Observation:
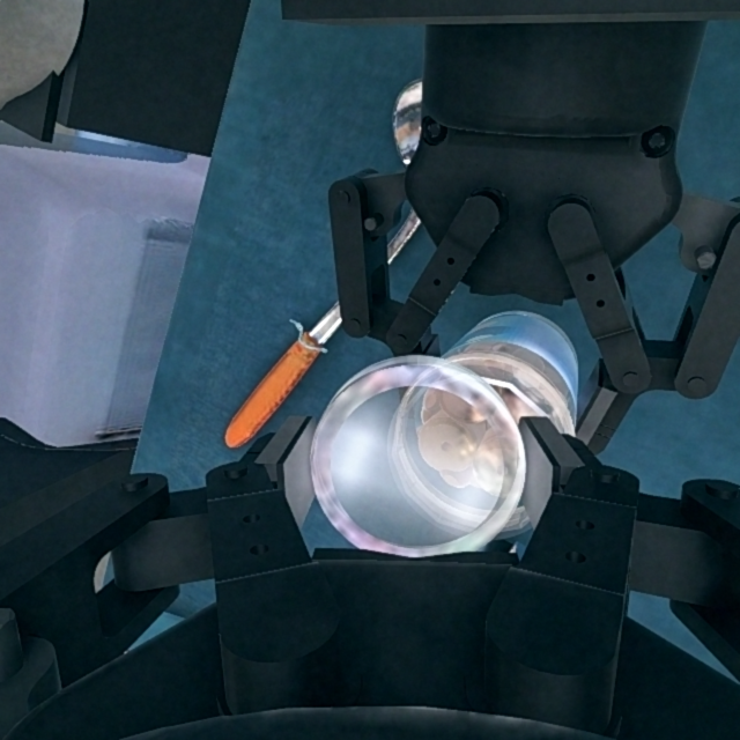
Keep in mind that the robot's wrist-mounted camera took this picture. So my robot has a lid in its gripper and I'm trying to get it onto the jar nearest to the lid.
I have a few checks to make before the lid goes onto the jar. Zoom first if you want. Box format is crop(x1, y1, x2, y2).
crop(230, 190, 610, 570)
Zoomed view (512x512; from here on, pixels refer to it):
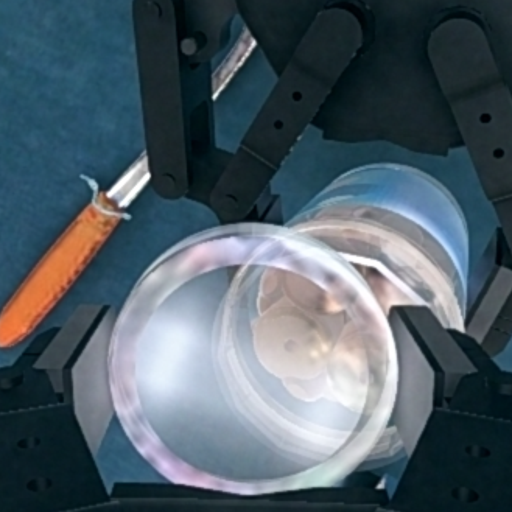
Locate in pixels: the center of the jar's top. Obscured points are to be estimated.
(322, 360)
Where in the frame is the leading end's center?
(250, 356)
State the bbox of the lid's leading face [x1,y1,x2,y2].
[117, 223, 387, 479]
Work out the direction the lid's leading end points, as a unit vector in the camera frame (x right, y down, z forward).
[0.10, -0.20, 0.97]
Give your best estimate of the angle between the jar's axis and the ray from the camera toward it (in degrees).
24
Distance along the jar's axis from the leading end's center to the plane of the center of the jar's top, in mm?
11.1 mm
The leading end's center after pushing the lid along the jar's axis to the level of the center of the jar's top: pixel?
(264, 337)
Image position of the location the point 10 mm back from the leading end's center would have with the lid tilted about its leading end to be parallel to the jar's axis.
(236, 375)
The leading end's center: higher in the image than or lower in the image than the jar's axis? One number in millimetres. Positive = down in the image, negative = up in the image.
-3.4
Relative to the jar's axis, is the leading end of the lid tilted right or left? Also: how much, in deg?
15° left
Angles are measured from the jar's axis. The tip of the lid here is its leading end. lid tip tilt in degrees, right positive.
-15
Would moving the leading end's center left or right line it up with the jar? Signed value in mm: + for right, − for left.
12.9
